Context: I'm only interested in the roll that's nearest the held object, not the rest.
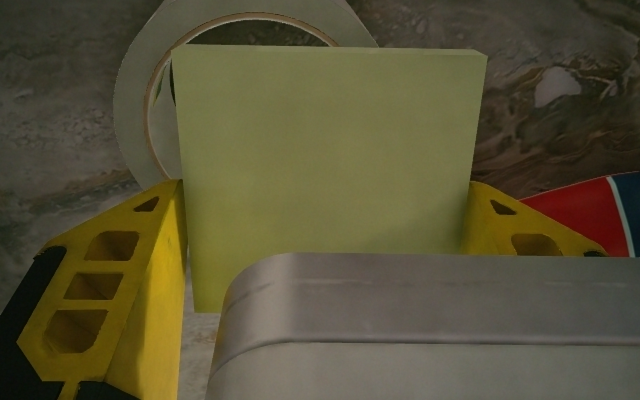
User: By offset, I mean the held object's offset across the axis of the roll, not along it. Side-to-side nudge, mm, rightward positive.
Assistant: -19 mm
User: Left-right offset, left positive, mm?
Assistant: -19 mm
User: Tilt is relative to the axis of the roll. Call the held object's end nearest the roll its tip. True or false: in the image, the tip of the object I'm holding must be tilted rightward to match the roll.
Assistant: False
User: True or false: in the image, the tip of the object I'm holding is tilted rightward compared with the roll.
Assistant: True
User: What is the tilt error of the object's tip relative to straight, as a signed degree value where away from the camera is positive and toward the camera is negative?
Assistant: +8°
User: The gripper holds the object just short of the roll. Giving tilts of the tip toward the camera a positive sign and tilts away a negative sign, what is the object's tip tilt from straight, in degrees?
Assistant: -8°
